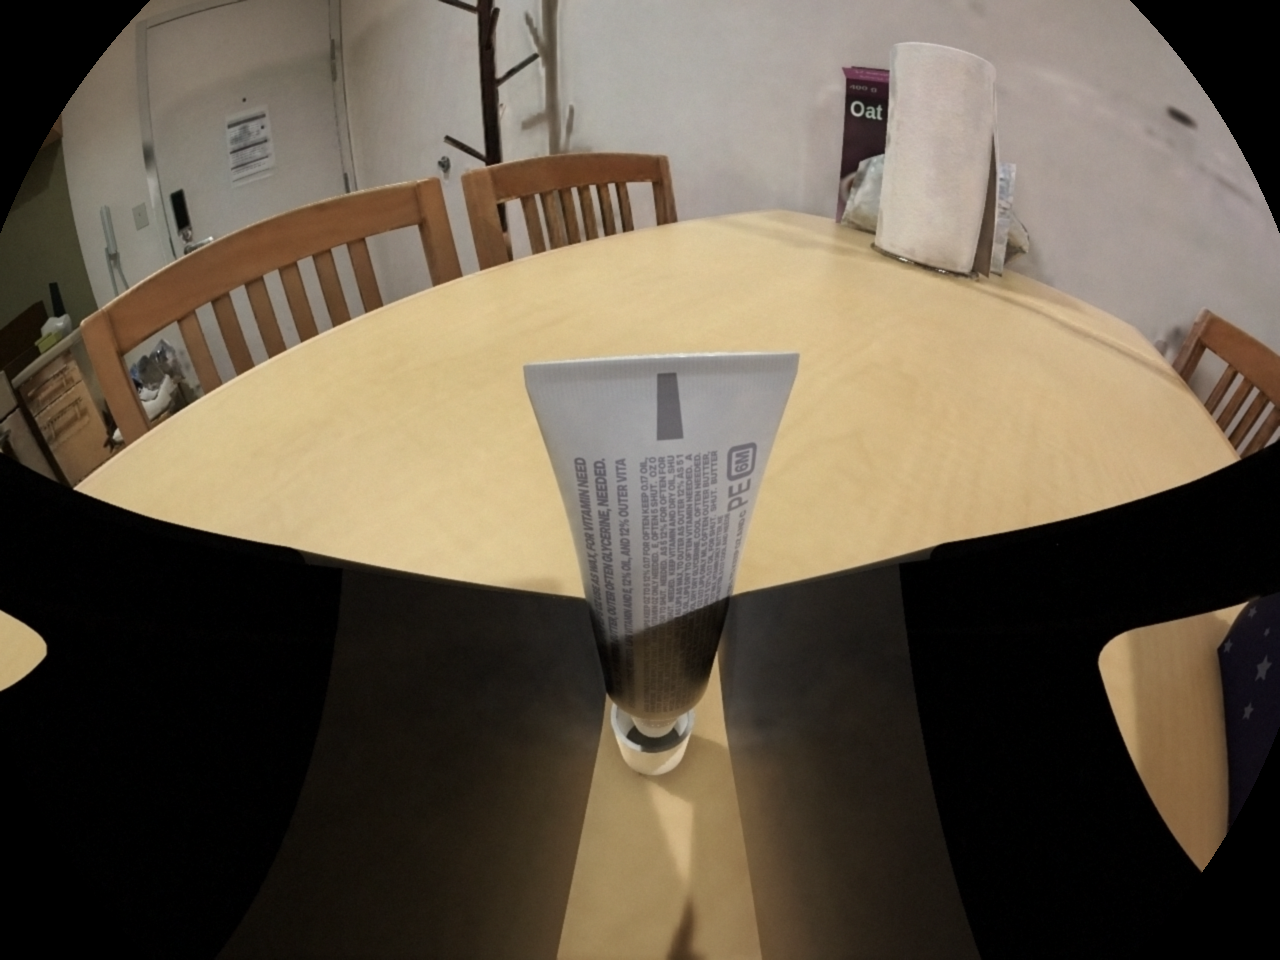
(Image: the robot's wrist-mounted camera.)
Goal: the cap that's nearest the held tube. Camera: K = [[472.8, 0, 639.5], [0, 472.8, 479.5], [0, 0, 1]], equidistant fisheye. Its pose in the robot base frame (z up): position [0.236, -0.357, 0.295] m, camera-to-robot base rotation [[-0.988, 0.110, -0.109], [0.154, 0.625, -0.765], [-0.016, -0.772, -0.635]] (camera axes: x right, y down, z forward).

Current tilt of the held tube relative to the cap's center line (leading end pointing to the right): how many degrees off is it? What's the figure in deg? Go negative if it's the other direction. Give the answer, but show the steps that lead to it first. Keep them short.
Leading end at (654, 721)
50 mm back along its center line: (664, 488)
If it were straight, that would be at (658, 518)
The difference has a component of 5.4 px to the right
At about 10.43 px/mm, that's 5.4 / 10.43 = 0.5 mm
Its upper end leans asin(0.5 / 50) = 1° that way, so its leading end points to the left
So: -1
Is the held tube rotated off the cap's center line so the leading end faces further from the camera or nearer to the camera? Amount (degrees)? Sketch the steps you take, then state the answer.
If it were straight, the held tube would be seen about 21° from end-on
It's seen about 27° from end-on
Its upper end leans 27 - 21 = 6° further from the camera, so its leading end points nearer to the camera
So: Nearer, 6°
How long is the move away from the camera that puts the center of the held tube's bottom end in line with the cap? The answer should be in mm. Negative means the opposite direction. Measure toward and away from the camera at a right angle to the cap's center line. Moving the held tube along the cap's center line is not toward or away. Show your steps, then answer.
Leading end at (654, 721), cap at (652, 714)
Gap along the axis ≈ 1.2 mm
Pushed straight in, it lands at (654, 724)
Its miss has a component of 9.6 px nearer to the camera
Scale that way ≈ 5.01 px/mm
Offset = 9.6 / 5.01 = 1.9 mm
So: 1.9
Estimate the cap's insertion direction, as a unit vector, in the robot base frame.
[0.00, 0.00, -1.00]
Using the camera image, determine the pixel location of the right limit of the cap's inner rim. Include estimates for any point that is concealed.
(688, 714)
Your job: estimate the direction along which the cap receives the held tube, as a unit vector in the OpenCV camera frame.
[0.02, 0.77, 0.63]
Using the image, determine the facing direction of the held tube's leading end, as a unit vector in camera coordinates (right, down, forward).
[0.00, 0.83, 0.56]
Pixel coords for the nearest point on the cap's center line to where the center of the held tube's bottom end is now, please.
(652, 712)
